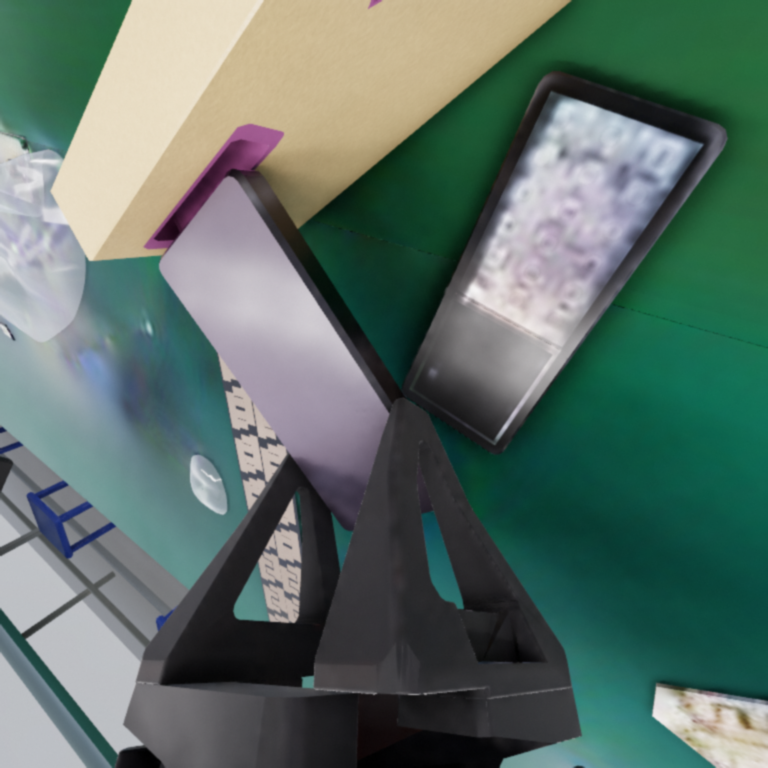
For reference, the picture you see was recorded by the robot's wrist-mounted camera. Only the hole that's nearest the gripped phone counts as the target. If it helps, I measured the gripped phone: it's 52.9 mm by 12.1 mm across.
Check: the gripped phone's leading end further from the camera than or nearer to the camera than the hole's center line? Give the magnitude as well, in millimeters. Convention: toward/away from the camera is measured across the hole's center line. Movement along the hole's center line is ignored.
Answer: 3.6 mm further
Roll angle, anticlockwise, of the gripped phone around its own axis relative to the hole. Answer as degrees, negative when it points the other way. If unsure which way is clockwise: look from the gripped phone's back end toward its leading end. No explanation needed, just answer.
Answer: -4
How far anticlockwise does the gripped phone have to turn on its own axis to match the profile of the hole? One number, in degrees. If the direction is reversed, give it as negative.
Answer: 4
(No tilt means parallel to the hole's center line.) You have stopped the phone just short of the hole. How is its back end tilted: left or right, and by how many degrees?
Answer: Right, 7°
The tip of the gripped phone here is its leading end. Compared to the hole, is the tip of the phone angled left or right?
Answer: Left.
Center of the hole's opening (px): (206, 197)
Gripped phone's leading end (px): (200, 217)
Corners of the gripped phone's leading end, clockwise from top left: (228, 164), (255, 166), (179, 258), (152, 262)
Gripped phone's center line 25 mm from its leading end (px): (245, 283)
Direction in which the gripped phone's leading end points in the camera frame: [-0.54, -0.83, -0.15]
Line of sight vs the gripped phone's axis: 67°
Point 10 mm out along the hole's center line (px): (221, 226)
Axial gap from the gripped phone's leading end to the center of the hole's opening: 3.6 mm
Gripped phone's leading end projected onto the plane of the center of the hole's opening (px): (195, 207)
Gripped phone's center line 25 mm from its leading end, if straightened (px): (236, 288)
